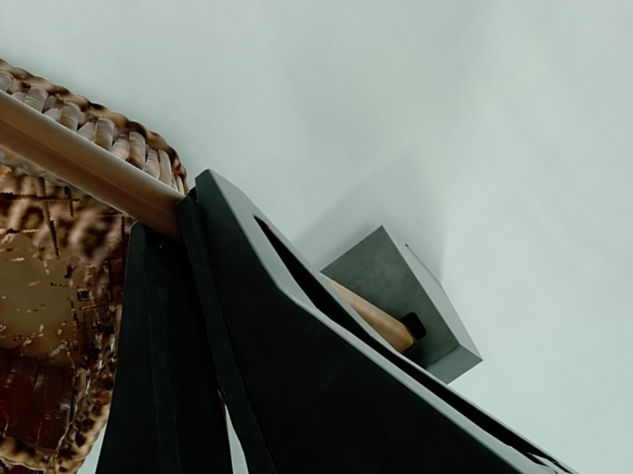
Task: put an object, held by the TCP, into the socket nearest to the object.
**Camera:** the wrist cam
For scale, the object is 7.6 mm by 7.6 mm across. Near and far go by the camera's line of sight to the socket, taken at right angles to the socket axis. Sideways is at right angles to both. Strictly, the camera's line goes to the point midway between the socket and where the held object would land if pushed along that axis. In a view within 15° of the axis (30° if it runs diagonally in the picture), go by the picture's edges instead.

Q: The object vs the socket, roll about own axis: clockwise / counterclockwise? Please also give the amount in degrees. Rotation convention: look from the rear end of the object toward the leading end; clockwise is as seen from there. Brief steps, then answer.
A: Across its leading end, its midline runs from (392, 351) to (414, 335)
Matched to the socket, that would run from (392, 350) to (414, 335)
So it's rolled about 2° counterclockwise
Answer: Counterclockwise, 2 degrees
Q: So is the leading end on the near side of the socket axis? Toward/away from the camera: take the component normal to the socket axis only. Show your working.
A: Leading end at (403, 343), socket at (409, 329)
Gap along the axis ≈ 3.5 mm
Pushed straight in, it lands at (407, 345)
Its miss has a component of 6.8 px to the near side
Scale that way ≈ 3.31 px/mm
Offset = 6.8 / 3.31 = 2.1 mm
Answer: Yes
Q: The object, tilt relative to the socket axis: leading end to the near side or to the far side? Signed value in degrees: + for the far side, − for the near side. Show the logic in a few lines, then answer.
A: If it were straight, the object would be seen about 23° from end-on
It's seen about 22° from end-on
Its rear end leans 23 - 22 = 1° to the near side, so its leading end points to the far side
Answer: +1
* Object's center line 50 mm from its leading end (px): (328, 301)
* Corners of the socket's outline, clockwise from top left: (390, 326), (413, 310), (428, 333), (404, 349)
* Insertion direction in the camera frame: [0.45, 0.32, 0.84]
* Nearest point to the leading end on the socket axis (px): (404, 327)
